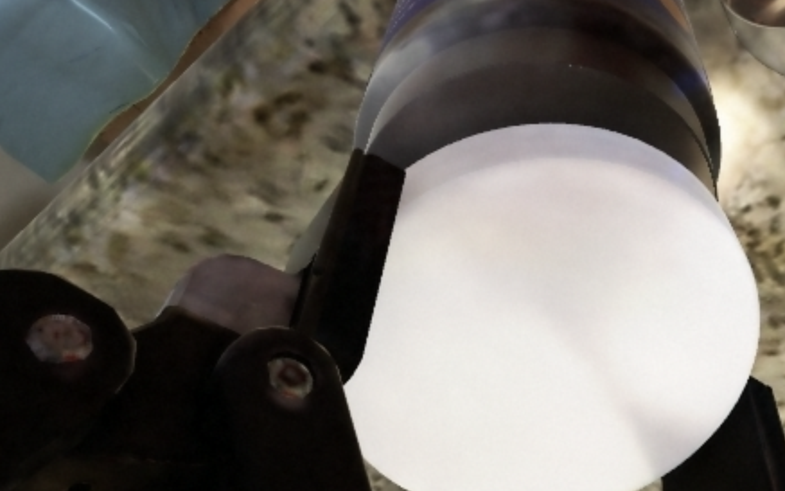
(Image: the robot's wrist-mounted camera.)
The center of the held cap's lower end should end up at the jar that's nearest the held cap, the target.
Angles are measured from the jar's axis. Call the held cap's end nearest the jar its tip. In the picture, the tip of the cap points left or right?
left

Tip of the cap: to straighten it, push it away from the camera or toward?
Toward

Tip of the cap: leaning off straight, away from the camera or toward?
Away

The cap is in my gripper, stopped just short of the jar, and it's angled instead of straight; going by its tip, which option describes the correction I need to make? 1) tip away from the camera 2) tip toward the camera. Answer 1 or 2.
2

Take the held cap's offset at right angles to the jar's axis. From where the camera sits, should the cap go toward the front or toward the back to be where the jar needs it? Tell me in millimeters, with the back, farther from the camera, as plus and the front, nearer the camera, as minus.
-10.9 mm
